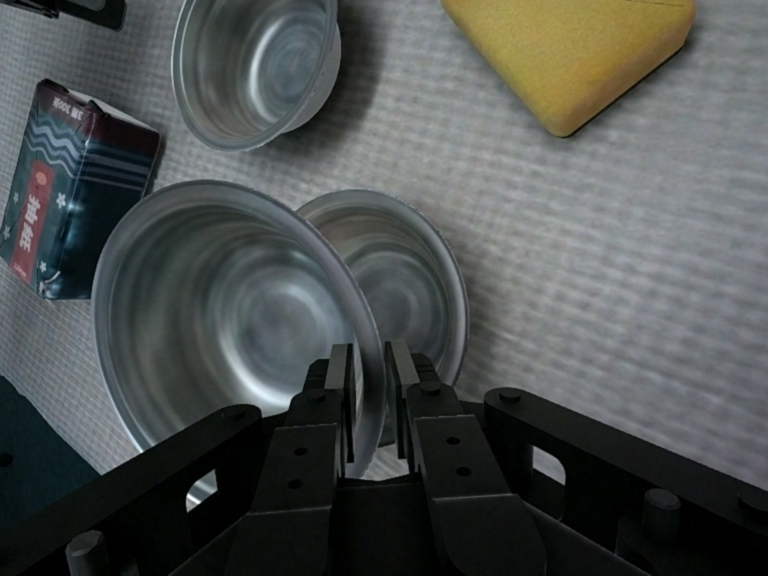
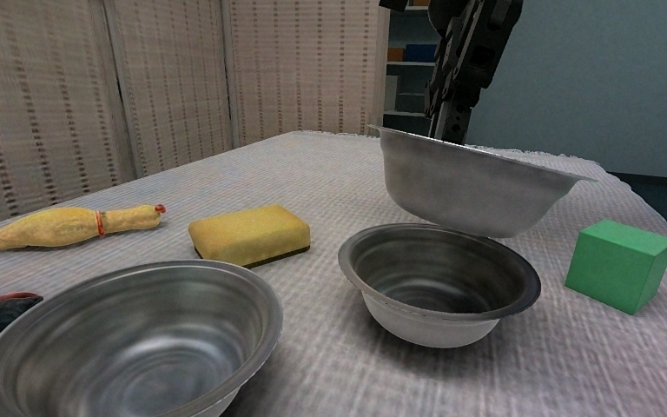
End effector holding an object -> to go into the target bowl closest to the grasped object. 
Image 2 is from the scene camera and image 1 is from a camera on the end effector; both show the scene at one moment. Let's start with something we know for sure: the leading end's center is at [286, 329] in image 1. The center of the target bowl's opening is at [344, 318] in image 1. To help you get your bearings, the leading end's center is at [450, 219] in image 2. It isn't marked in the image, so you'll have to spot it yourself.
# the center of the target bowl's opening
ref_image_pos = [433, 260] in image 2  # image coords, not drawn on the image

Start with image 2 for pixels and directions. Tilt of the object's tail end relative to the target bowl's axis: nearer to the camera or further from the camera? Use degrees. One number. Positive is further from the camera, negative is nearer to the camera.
+11

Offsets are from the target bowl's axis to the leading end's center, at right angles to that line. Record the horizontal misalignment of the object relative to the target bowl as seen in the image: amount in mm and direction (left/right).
6.8 mm right

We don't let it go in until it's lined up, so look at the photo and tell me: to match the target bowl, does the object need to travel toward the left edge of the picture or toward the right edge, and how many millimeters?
Toward the left edge, 6.8 mm

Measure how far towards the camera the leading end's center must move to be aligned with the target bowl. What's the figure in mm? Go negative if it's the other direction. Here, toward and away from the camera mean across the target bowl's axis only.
-7.2

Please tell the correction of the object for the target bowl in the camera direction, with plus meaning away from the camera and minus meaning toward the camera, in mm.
+7.2 mm

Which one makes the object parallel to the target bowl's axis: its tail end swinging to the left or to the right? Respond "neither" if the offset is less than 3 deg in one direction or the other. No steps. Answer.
left

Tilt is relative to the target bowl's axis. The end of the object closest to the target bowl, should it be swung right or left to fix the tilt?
It should be swung right.

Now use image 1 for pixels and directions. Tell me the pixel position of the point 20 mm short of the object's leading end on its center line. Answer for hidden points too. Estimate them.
[260, 343]

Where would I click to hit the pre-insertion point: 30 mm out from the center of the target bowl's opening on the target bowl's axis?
[308, 321]

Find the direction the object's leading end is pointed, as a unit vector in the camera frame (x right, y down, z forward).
[0.37, -0.20, 0.91]

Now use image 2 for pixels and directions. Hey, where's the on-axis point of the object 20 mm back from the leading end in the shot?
[460, 189]

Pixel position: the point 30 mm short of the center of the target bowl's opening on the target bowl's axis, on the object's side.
[439, 220]

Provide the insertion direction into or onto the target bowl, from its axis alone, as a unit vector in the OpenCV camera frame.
[-0.03, 0.94, 0.35]

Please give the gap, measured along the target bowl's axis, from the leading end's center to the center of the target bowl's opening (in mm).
34.6

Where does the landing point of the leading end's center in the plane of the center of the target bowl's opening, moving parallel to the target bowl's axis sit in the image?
[443, 267]

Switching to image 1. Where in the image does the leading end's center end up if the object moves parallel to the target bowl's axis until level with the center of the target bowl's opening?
[330, 325]

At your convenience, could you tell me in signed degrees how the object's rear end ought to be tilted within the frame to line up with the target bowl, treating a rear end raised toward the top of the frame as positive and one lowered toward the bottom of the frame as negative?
+13°

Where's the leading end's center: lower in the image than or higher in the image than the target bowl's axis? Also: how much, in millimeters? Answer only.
3.0 mm lower
